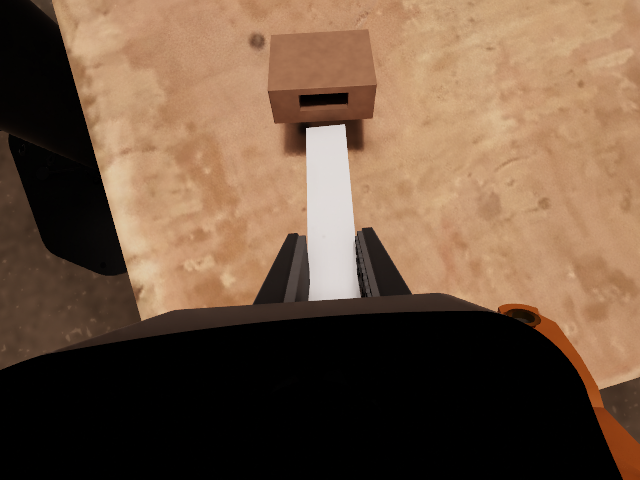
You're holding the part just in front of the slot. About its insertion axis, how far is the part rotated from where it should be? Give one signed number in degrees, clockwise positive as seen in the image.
-3°
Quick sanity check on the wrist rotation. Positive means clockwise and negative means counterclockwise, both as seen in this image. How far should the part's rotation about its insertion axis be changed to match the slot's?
3°
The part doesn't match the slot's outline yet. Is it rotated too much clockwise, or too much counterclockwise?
It's rotated too much counterclockwise.
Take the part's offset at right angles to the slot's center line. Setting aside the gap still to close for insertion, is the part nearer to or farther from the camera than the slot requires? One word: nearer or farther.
farther
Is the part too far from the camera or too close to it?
Too far from the camera, by 15.0 mm.
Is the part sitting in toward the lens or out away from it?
out
